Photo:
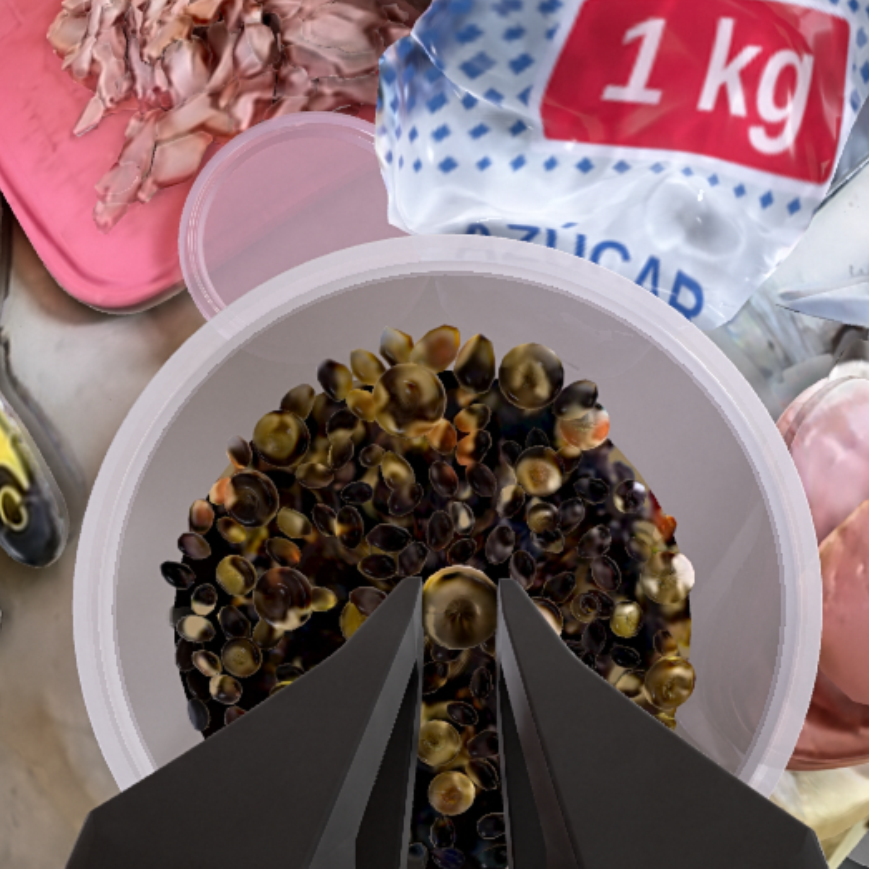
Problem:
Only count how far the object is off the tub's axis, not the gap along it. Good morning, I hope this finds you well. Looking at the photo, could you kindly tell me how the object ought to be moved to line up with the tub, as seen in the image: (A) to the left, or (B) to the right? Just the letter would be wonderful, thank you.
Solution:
B

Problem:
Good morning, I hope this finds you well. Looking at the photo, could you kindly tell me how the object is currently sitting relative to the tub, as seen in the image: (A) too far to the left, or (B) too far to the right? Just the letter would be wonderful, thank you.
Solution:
A

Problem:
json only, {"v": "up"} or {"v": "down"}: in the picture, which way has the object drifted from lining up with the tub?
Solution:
{"v": "up"}

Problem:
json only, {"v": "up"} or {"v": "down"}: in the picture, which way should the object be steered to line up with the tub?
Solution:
{"v": "down"}

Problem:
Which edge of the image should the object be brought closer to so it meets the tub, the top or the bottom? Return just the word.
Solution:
bottom

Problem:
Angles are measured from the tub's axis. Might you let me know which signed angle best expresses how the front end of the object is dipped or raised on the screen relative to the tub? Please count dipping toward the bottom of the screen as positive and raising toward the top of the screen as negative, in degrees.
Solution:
-21.3°

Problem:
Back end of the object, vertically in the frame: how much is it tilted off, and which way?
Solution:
21.3°, down

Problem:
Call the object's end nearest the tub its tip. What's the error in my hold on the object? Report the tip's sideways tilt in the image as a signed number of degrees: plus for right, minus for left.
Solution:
-5.3°

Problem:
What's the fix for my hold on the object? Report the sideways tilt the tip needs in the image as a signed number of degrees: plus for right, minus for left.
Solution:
5.3°

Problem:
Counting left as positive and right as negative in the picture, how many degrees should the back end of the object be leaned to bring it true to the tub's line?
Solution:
5.3°
